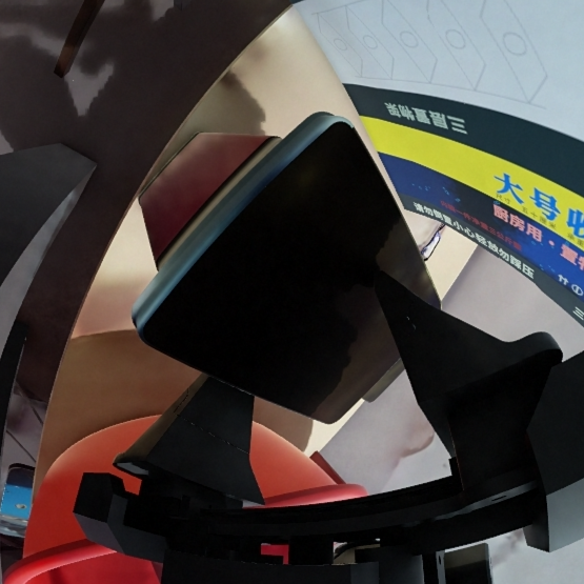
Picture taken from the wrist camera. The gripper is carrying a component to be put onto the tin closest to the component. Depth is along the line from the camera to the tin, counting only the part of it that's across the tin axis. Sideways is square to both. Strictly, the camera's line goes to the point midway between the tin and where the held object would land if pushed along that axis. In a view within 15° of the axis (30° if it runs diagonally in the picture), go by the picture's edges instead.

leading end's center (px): (324, 305)
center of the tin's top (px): (294, 272)
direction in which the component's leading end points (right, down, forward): [-0.47, -0.49, 0.74]
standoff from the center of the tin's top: 48 mm
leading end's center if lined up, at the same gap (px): (345, 316)
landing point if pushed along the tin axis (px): (274, 261)
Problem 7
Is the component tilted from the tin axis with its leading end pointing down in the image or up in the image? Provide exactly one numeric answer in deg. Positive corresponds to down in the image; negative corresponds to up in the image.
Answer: -0.6
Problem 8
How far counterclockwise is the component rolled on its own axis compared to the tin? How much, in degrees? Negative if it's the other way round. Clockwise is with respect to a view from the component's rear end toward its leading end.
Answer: -0.4
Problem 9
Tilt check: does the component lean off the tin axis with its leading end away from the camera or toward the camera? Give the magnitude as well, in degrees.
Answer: away, 0.8°
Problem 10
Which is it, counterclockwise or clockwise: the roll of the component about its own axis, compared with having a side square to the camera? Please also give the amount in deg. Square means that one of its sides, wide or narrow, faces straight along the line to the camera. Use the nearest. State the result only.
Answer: clockwise, 1.1°
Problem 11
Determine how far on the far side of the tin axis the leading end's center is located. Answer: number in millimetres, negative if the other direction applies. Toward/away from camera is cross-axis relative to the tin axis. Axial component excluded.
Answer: -15
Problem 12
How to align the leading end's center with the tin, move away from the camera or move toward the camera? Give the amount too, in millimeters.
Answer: away, 15 mm
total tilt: 1.0°
